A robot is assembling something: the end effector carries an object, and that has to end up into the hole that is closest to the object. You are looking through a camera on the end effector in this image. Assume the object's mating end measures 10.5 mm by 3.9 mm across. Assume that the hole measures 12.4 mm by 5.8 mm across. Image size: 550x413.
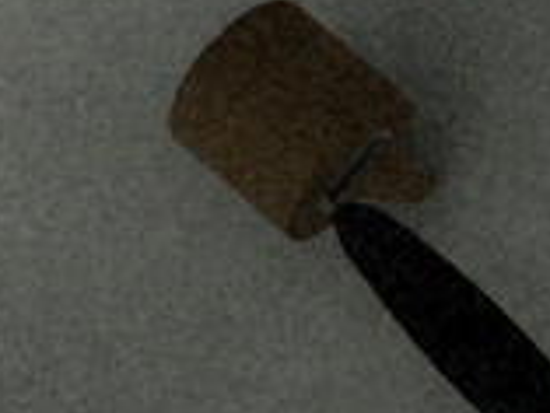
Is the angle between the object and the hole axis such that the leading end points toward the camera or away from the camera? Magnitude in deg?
Toward, 1°

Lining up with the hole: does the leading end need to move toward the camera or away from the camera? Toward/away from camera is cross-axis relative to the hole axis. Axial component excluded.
Away

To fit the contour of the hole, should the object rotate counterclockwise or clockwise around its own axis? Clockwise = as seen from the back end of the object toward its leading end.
Clockwise

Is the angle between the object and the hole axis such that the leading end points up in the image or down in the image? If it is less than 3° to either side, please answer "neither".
Up

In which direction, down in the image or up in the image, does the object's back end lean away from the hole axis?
Down

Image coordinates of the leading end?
(338, 208)

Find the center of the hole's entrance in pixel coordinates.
(353, 170)

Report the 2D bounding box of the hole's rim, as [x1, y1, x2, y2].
[324, 138, 385, 204]

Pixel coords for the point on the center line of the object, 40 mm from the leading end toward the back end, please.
(530, 400)

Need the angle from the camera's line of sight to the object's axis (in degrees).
73°

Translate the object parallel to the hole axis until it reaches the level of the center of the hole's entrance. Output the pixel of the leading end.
(321, 193)
